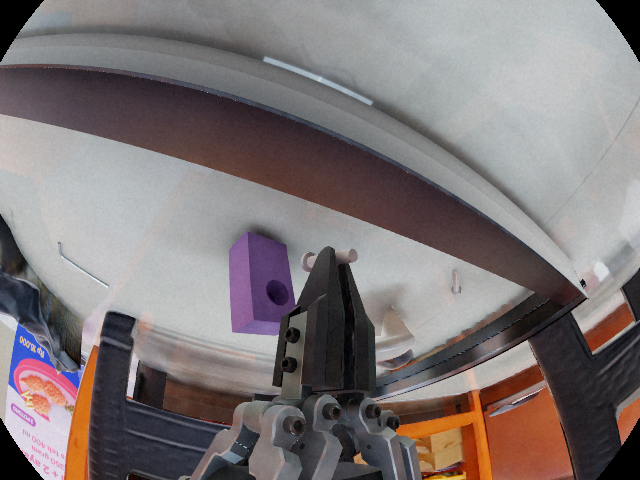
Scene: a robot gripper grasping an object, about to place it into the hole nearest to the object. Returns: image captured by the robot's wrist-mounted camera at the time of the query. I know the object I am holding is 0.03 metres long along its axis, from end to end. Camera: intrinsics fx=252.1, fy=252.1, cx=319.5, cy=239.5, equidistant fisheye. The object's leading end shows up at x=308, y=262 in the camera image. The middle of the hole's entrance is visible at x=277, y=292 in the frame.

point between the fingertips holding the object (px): x=332, y=249
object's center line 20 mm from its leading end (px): x=336, y=258
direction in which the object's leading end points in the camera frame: [-0.63, 0.16, 0.76]
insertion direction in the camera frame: [-0.69, 0.51, 0.51]
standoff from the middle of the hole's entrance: 28.4 mm
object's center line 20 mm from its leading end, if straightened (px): x=338, y=241
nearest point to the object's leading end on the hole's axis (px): x=312, y=269
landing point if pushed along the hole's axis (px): x=275, y=285
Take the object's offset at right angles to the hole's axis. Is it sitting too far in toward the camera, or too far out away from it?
Too far out away from it
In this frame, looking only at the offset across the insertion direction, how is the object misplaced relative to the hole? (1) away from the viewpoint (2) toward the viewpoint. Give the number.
1
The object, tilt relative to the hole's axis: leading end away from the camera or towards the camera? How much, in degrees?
20 degrees away
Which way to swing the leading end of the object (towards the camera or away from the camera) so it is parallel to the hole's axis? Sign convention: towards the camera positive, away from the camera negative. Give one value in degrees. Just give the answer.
20
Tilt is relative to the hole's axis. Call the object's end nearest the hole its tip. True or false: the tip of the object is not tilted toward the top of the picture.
False
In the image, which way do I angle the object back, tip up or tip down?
Tip down
